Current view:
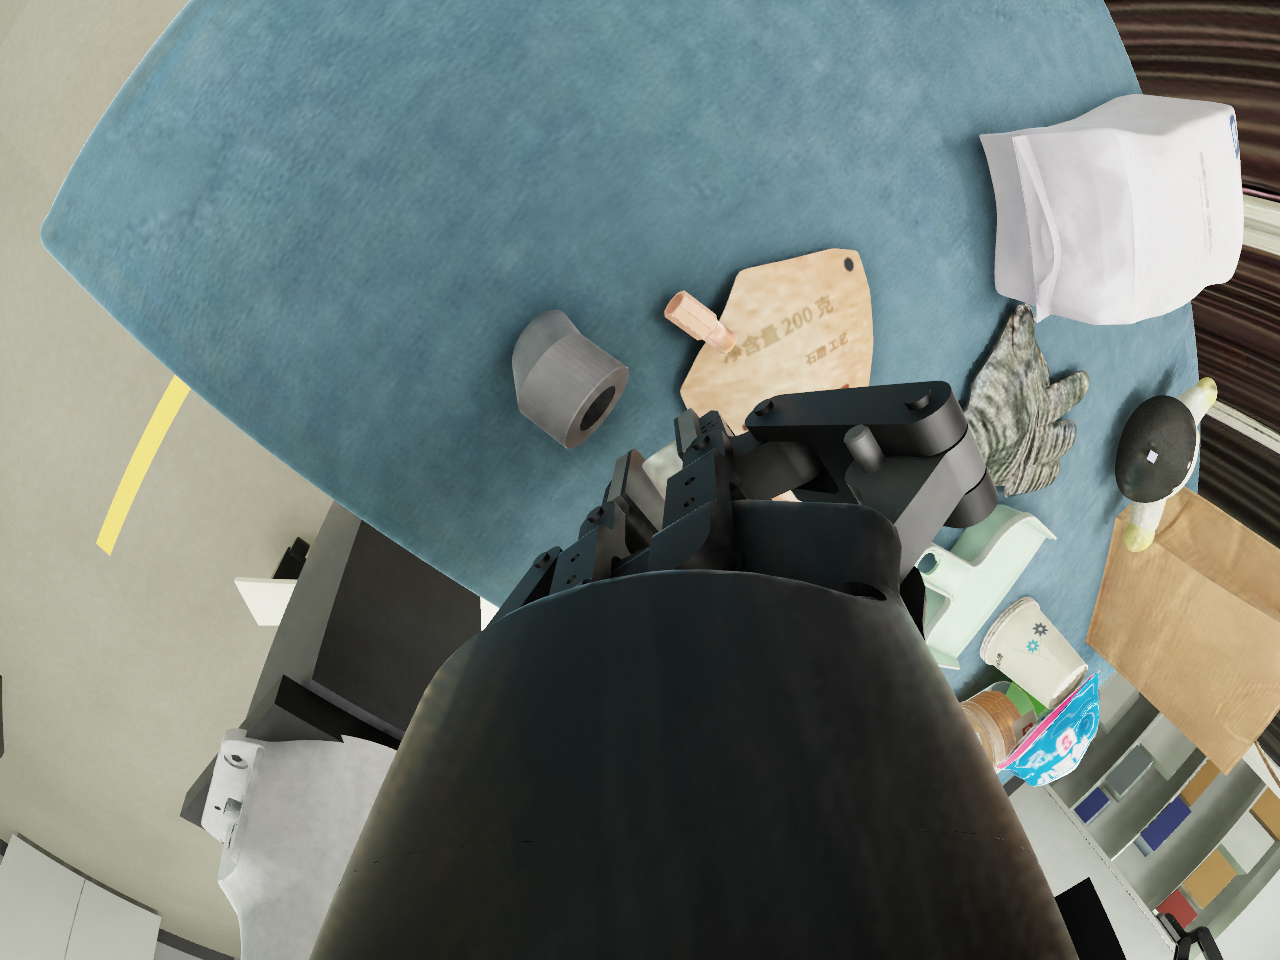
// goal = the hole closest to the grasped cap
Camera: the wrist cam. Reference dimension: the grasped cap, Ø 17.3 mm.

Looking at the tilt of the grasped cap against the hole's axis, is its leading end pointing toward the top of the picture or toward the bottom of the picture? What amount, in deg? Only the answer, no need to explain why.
Up, 19°
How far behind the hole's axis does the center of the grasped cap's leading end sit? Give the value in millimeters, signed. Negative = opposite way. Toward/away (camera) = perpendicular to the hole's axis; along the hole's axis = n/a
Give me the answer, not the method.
0.3
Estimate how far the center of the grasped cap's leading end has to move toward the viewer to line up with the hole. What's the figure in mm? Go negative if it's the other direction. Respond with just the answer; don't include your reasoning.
0.3
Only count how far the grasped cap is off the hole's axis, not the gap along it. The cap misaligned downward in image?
No
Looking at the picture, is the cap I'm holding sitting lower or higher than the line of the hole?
higher
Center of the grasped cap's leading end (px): (663, 450)
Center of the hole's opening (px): (597, 408)
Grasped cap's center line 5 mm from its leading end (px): (671, 462)
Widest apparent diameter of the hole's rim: 55 px
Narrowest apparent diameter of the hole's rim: 15 px
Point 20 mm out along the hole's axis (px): (645, 444)
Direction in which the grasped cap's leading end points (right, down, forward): [-0.55, -0.83, 0.05]
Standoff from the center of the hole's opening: 25.6 mm
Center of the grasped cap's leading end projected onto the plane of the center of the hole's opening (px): (601, 403)
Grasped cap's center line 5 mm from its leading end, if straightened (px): (675, 459)
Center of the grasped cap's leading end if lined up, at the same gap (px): (659, 455)
